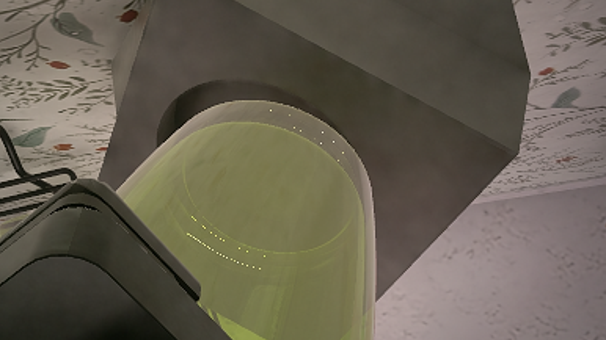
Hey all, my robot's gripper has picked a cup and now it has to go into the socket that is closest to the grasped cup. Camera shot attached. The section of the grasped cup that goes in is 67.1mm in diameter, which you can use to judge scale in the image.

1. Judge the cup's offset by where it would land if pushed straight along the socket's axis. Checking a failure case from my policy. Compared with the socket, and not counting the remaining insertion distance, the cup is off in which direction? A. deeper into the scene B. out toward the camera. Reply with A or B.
B

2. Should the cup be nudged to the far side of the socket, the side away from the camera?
Yes
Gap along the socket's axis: 12.5 mm
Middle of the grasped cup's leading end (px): (267, 186)

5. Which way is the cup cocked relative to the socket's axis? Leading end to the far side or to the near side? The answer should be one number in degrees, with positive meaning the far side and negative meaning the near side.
3
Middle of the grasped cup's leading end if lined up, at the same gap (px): (241, 198)
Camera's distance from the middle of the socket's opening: 23.6 cm

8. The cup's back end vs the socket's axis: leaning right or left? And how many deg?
Right, 3°

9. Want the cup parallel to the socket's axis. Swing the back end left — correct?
Yes
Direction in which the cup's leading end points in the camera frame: [0.31, -0.64, 0.70]
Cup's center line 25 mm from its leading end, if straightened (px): (238, 243)
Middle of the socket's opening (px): (255, 172)
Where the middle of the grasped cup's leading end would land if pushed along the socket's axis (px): (280, 160)
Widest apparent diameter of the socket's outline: 218 px
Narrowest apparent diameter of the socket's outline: 158 px
